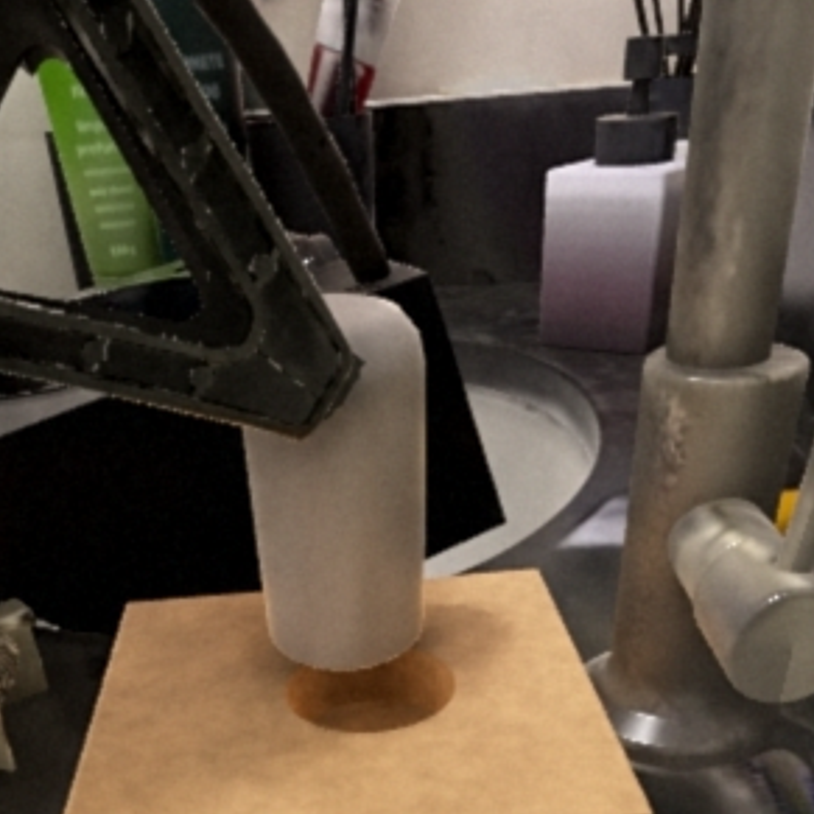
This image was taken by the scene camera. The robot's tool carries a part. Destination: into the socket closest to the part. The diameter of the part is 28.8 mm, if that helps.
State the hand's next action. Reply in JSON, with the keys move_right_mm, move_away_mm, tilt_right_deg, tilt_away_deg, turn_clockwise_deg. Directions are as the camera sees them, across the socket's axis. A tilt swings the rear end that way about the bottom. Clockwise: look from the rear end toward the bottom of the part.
{"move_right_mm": 3.6, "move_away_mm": -16.7, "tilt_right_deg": -1, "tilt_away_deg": 6, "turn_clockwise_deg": 0}
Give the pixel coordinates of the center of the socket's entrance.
(370, 686)
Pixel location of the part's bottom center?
(346, 629)
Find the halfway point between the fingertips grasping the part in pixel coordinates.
(308, 396)
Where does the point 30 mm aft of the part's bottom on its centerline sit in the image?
(336, 473)
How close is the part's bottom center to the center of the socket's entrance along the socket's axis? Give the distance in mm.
3 mm
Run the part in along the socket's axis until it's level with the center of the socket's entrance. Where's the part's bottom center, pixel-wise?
(347, 642)
